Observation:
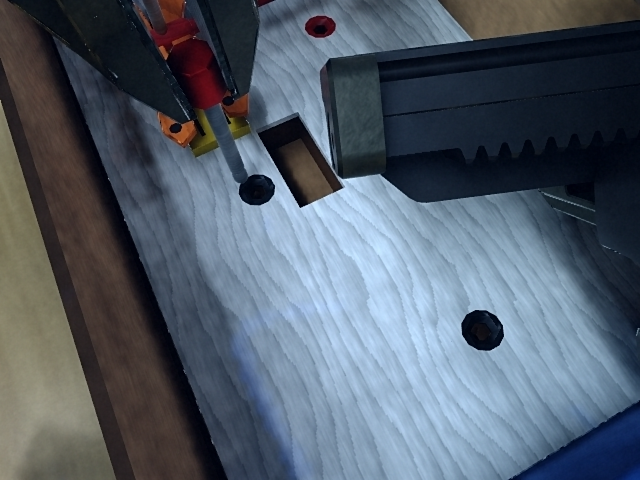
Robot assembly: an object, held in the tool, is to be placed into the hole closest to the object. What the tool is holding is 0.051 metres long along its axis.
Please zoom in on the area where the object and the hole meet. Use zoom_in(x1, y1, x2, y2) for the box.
zoom_in(190, 120, 300, 230)
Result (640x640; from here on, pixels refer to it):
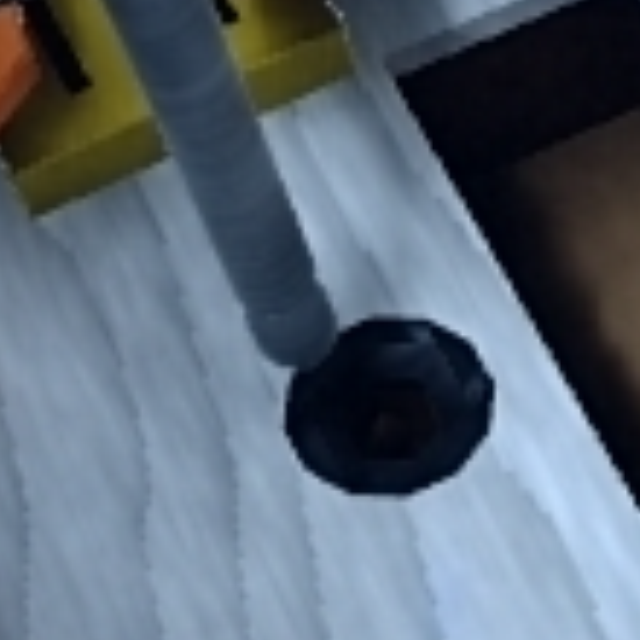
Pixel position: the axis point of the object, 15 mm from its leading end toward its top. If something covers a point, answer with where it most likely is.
(239, 196)
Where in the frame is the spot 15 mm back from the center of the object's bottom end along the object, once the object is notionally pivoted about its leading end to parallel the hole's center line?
(250, 172)
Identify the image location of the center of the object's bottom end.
(307, 356)
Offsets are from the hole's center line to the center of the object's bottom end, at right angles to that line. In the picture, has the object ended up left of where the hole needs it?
Yes
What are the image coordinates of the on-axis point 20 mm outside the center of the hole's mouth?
(322, 157)
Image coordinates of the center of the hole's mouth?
(389, 405)
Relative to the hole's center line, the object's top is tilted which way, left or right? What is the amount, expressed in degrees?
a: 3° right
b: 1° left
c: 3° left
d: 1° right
c
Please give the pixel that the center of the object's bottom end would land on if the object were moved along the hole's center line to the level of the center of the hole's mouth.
(310, 366)
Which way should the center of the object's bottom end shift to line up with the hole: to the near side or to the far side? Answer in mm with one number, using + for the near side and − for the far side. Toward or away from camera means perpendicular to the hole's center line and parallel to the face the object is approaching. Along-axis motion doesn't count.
3.4
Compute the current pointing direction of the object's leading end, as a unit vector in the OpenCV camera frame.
[0.06, 0.36, 0.93]
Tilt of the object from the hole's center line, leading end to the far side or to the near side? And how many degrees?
far side, 4°
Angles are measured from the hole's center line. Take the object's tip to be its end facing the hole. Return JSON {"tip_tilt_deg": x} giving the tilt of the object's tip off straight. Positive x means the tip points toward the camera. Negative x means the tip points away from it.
{"tip_tilt_deg": -4}
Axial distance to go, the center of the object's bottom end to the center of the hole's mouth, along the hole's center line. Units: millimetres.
0.8 mm
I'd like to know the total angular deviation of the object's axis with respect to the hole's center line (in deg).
5°
